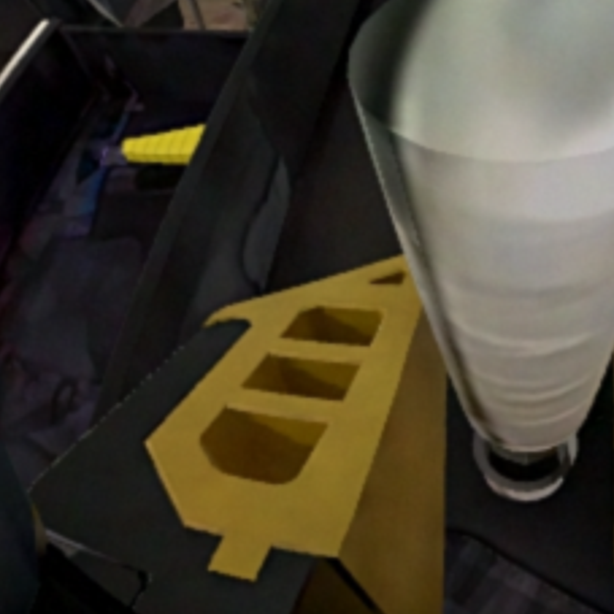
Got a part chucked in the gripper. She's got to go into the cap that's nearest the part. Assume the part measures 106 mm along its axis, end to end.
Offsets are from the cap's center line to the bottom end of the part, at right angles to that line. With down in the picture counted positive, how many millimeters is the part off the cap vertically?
-1.8 mm
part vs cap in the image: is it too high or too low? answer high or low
high
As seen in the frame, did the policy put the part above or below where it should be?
Above
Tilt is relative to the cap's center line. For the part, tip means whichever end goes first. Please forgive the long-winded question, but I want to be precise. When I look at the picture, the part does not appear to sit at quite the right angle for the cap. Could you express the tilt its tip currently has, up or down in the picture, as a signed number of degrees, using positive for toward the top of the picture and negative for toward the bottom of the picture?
-3°
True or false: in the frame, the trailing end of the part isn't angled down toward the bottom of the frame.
True
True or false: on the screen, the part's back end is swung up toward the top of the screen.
True
